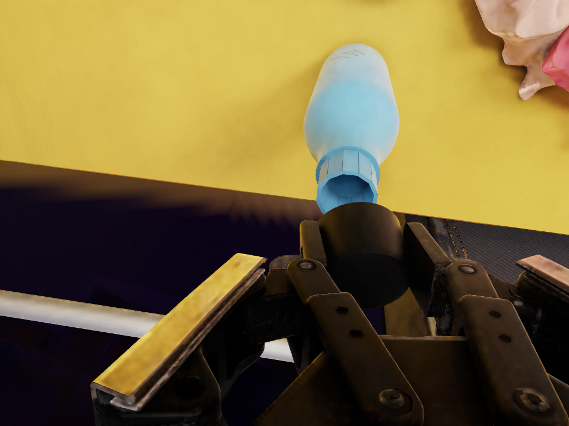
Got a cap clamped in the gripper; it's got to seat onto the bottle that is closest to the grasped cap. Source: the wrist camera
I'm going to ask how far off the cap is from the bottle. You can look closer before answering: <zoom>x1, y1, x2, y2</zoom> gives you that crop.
<zoom>280, 130, 490, 340</zoom>
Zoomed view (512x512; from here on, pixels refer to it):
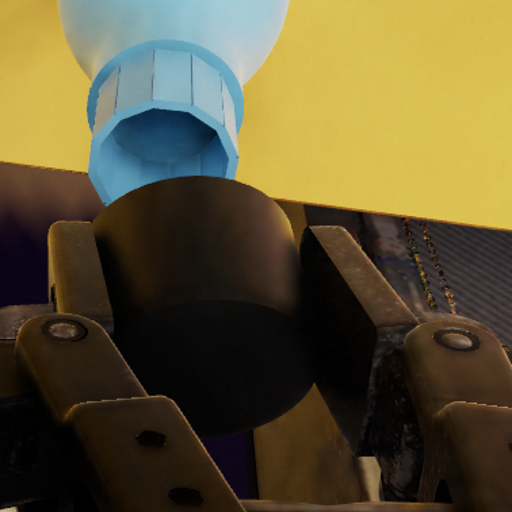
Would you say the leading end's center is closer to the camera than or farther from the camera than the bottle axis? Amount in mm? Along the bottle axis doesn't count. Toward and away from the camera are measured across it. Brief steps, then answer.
Leading end at (185, 254), bottle at (162, 166)
Gap along the axis ≈ 38.9 mm
Pushed straight on, it lands at (184, 146)
Its miss has a component of 20.1 px closer to the camera
Scale that way ≈ 4.09 px/mm
Offset = 20.1 / 4.09 = 4.9 mm
Final answer: Closer, 4.9 mm
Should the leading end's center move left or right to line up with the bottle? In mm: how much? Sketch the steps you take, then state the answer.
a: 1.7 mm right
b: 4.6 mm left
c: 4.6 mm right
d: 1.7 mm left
Leading end at (185, 254), bottle at (162, 166)
Gap along the axis ≈ 38.9 mm
Pushed straight on, it lands at (184, 146)
Its miss has a component of 22.1 px right
Scale that way ≈ 4.79 px/mm
Offset = 22.1 / 4.79 = 4.6 mm
Final answer: b
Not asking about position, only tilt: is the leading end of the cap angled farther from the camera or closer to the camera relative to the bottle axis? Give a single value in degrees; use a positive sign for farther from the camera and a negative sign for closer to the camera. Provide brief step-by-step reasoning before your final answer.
Leading end at (185, 254)
20 mm back along its center line: (200, 342)
If it were straight, that would be at (185, 326)
The difference has a component of 17.1 px farther from the camera
At about 4.76 px/mm, that's 17.1 / 4.76 = 3.6 mm
Its back end leans asin(3.6 / 20) = 10° that way, so its leading end points closer to the camera
Final answer: -10
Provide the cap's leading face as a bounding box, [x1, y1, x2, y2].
[79, 176, 293, 321]
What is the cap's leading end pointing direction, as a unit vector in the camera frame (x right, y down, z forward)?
[0.01, -0.68, 0.73]
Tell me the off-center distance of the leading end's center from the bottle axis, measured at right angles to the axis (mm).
6.7 mm
